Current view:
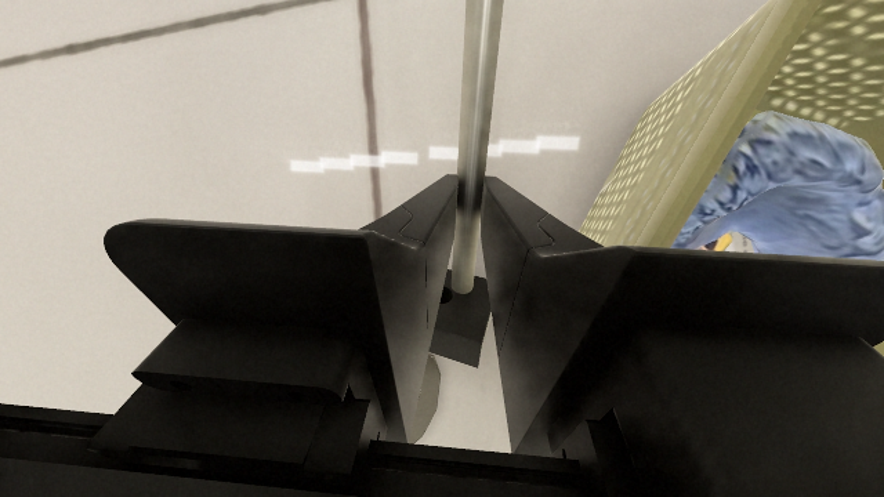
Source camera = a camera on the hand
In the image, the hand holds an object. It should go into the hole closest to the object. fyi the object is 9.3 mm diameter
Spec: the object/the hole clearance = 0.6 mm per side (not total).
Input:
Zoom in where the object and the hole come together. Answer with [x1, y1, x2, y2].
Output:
[380, 210, 520, 350]
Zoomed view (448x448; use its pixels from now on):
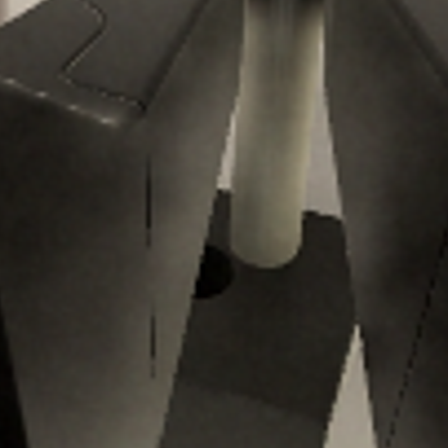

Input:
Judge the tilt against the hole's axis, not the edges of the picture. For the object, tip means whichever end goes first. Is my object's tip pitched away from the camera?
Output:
No.
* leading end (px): x=263, y=248
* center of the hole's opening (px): x=196, y=270
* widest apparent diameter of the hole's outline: 76 px
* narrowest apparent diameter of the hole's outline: 56 px
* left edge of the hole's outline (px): x=158, y=268
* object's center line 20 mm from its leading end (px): x=273, y=122
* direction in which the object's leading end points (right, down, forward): [-0.02, 0.85, 0.53]
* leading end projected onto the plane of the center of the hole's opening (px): x=261, y=275
